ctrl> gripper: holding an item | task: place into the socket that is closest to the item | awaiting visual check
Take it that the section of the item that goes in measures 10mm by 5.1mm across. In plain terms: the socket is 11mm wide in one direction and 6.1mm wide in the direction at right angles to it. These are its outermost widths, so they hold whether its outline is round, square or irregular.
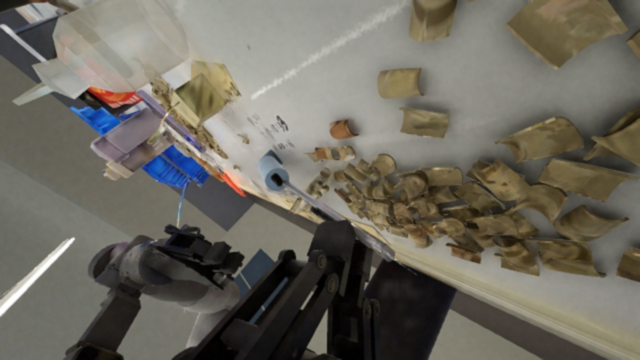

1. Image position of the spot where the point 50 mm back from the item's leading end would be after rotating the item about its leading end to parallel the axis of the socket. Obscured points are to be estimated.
(306, 210)

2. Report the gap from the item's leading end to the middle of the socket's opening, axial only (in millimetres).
2.7 mm

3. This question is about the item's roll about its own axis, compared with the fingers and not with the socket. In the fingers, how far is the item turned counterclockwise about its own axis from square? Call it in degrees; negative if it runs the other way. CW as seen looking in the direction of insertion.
6

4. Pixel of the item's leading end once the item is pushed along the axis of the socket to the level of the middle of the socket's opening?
(286, 183)

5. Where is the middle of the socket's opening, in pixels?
(277, 179)

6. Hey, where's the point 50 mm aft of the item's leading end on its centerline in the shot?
(317, 204)

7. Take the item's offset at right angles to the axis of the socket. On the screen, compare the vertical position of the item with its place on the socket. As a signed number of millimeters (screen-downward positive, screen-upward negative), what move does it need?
-4.4 mm

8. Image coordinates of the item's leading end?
(287, 184)

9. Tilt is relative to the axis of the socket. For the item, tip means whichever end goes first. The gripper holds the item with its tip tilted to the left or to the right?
The tip is tilted to the left.

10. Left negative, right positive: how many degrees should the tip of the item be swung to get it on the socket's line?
8°

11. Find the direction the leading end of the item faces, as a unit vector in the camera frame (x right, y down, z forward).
[-0.51, -0.24, 0.83]

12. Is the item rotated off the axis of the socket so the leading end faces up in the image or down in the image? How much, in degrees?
down, 2°
